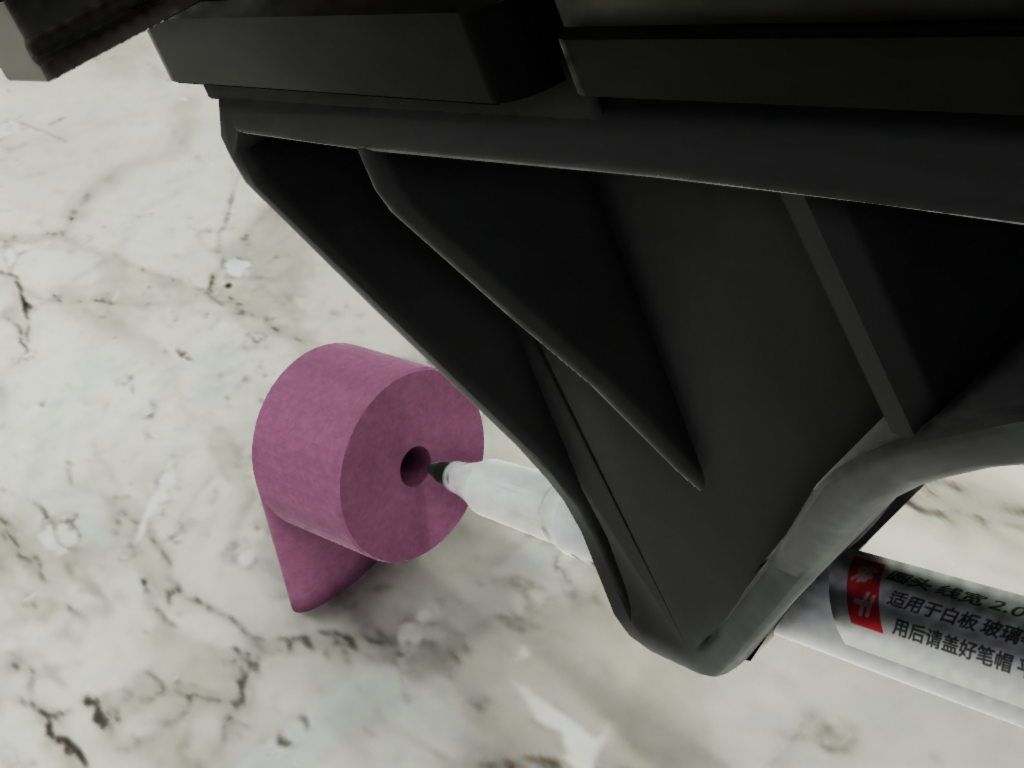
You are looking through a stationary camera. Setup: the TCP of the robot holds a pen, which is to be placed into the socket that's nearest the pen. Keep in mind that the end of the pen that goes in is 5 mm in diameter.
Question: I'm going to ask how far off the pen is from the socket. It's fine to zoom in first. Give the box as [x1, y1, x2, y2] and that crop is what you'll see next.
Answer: [350, 340, 640, 630]
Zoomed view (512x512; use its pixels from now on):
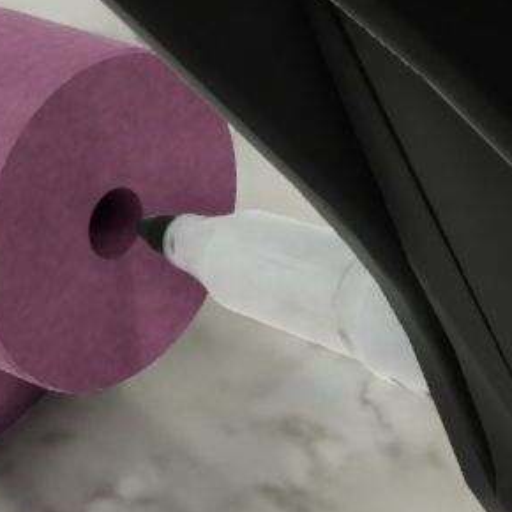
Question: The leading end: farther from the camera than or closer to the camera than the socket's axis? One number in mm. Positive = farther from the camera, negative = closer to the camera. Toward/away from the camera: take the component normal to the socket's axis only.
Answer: 0.1
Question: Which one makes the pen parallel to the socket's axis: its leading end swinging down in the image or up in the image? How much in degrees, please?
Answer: 1° up
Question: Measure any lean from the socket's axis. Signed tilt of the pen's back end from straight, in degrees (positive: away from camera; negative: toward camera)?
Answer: -14°
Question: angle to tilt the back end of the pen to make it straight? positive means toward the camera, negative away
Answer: -14°
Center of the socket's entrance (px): [115, 223]
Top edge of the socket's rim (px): [128, 188]
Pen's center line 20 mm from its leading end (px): [276, 269]
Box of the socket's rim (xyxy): [88, 187, 142, 259]
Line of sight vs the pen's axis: 33°
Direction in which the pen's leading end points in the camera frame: [-0.57, -0.12, 0.82]
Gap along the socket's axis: 2.7 mm
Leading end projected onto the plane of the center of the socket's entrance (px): [118, 218]
